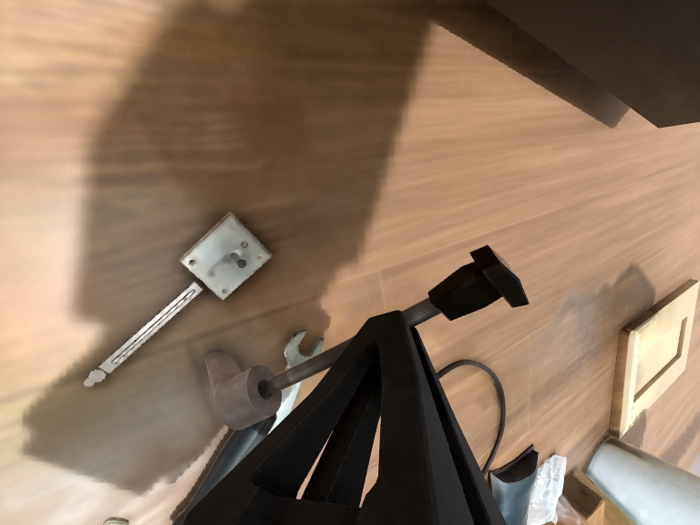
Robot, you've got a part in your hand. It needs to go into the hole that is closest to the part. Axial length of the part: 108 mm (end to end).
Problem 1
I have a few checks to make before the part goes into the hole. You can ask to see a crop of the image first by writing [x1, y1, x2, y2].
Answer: [230, 330, 330, 430]
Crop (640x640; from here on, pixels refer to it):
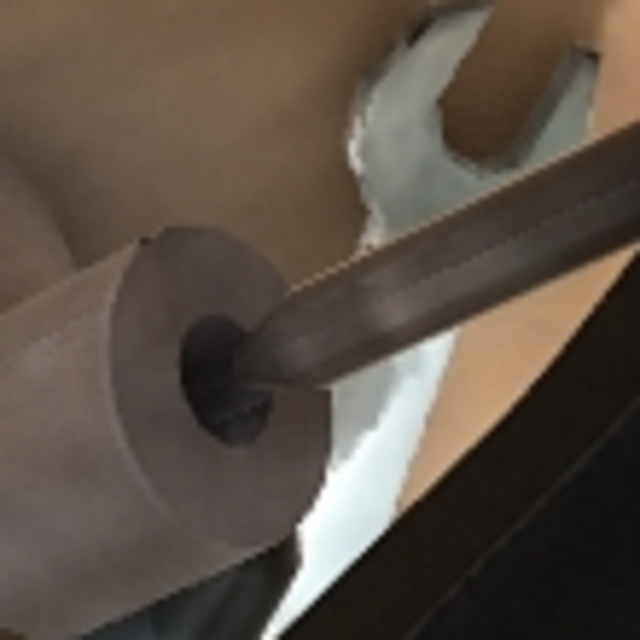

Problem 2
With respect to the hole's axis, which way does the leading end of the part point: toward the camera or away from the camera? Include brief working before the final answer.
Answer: Leading end at (248, 368)
30 mm back along its center line: (590, 196)
If it were straight, that would be at (605, 190)
The difference has a component of 15.1 px toward the camera
At about 7.55 px/mm, that's 15.1 / 7.55 = 2.0 mm
Its back end leans asin(2.0 / 30) = 4° that way, so its leading end points away from the camera
Answer: away
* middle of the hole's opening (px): (226, 379)
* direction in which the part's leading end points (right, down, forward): [-0.80, 0.49, 0.33]
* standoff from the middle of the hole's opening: 2.0 mm
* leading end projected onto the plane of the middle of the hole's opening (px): (226, 379)
